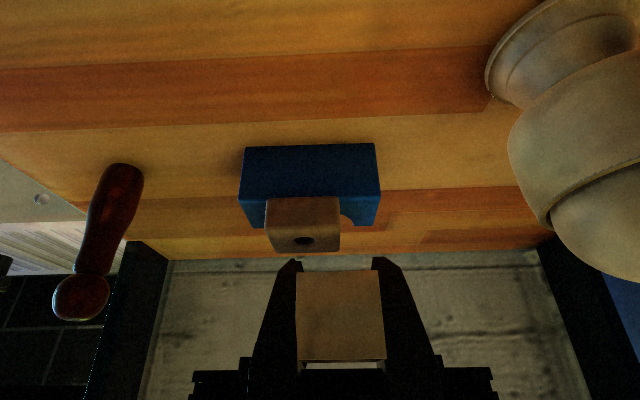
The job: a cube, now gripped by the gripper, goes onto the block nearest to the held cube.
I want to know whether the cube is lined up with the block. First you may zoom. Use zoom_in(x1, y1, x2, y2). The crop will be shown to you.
zoom_in(170, 130, 440, 400)
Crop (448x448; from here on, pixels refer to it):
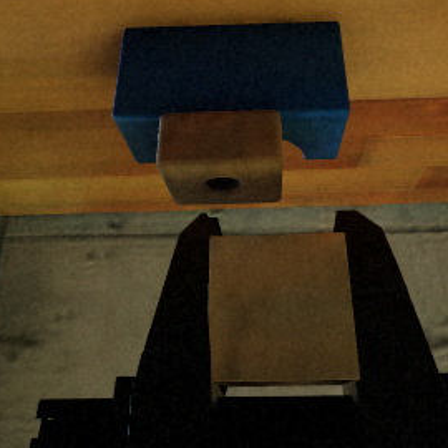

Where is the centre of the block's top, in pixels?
(223, 186)

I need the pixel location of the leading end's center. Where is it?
(277, 251)

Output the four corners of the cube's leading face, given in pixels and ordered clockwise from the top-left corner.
(209, 235), (344, 231), (334, 263), (224, 266)

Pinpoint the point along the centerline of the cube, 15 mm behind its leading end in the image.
(280, 316)

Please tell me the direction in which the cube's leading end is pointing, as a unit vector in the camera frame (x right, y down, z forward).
[-0.01, -0.87, 0.49]

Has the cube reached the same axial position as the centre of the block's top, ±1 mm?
no

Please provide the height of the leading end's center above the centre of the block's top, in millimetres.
16.5

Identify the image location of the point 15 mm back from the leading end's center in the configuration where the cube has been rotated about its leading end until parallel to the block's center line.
(280, 316)

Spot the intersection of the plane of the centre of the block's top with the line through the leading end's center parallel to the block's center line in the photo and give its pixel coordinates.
(275, 187)

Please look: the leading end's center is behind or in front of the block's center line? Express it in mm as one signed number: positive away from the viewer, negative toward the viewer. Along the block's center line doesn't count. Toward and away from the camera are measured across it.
1.4

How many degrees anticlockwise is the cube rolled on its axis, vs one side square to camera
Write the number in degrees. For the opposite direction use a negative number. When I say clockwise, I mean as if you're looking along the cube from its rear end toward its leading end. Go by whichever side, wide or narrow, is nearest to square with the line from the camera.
0

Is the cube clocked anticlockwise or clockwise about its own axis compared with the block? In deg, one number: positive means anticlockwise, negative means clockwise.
1

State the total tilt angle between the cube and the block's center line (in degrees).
0
